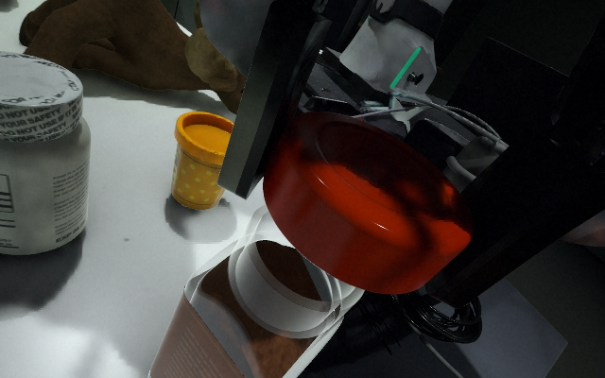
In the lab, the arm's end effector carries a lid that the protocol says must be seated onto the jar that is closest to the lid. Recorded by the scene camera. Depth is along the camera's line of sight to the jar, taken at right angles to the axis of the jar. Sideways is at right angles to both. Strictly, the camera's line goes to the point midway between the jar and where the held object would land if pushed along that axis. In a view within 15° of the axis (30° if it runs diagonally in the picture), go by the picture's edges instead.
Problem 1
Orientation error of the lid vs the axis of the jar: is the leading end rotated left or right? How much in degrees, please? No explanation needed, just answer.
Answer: 2 deg right

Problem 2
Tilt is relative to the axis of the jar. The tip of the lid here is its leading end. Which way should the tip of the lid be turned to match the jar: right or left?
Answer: Left

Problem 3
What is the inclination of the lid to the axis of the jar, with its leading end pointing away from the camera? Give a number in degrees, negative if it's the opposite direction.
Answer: +2

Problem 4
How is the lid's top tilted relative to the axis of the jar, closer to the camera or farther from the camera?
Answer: closer

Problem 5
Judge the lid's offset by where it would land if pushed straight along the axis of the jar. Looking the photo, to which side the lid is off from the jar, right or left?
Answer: Right

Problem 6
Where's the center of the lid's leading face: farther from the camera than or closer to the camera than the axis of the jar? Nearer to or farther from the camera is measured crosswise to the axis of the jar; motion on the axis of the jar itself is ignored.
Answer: closer

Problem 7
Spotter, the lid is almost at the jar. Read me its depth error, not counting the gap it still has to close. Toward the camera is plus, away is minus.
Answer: +3 mm

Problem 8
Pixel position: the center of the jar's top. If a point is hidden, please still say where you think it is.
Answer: x=310, y=247

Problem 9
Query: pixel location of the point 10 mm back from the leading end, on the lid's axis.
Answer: x=373, y=178

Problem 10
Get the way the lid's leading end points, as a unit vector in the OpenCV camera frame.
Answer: [-0.39, 0.73, 0.56]

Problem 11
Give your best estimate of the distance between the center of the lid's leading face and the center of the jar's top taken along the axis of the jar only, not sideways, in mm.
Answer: 20

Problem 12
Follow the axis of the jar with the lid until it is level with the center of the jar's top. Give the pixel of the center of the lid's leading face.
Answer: x=312, y=259

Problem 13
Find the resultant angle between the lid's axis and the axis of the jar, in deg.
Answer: 3
